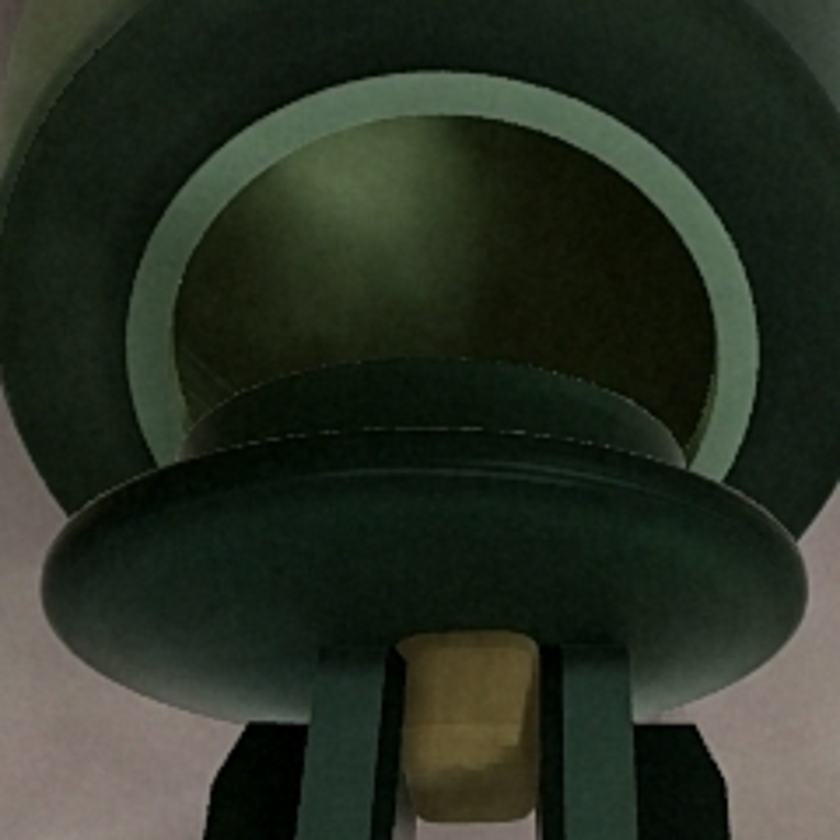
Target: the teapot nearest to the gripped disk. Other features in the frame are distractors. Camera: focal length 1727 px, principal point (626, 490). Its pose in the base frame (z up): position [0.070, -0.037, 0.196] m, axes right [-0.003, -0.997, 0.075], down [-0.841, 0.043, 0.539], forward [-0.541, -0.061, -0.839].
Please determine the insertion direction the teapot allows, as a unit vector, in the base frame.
[0.00, 0.00, -1.00]
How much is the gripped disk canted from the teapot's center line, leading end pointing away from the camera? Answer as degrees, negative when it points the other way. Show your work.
If it were straight, the gripped disk would be seen about 32° from end-on
It's seen about 64° from end-on
Its tail end leans 64 - 32 = 32° further from the camera, so its leading end points nearer to the camera
So: -32
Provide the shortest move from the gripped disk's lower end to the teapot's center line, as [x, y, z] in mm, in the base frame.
[-0.6, -0.8, 0.0]
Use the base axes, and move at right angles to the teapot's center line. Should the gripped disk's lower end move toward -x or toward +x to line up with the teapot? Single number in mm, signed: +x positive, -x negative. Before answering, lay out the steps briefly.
Move to the right ≈ 0.8 mm, along [-0.09, -1.00, 0.00]
Move further from the camera ≈ 0.6 mm, along [-1.00, 0.09, 0.00]
x: 0.8 × -0.09 + 0.6 × -1.0 = -0.7 mm
So: -0.7
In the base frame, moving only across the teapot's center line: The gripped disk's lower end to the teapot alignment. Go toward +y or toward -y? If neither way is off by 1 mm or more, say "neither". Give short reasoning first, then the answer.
Move to the right ≈ 0.8 mm, along [-0.09, -1.00, 0.00]
Move further from the camera ≈ 0.6 mm, along [-1.00, 0.09, 0.00]
y: 0.8 × -1.0 + 0.6 × 0.09 = -0.7 mm
So: neither
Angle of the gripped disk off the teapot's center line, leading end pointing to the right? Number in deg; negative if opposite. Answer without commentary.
-1
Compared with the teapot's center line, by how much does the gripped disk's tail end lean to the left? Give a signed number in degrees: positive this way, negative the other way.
-1
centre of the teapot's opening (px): (447, 377)
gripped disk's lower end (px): (434, 481)
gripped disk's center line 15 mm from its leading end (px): (432, 651)
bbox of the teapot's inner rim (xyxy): [167, 118, 717, 597]
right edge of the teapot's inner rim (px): (719, 387)
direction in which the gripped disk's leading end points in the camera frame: [-0.04, -0.90, 0.43]
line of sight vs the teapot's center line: 29°
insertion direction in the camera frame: [-0.07, -0.54, 0.84]
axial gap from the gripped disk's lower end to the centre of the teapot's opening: 19.0 mm
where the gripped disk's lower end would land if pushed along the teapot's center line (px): (438, 371)
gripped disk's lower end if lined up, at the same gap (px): (444, 487)
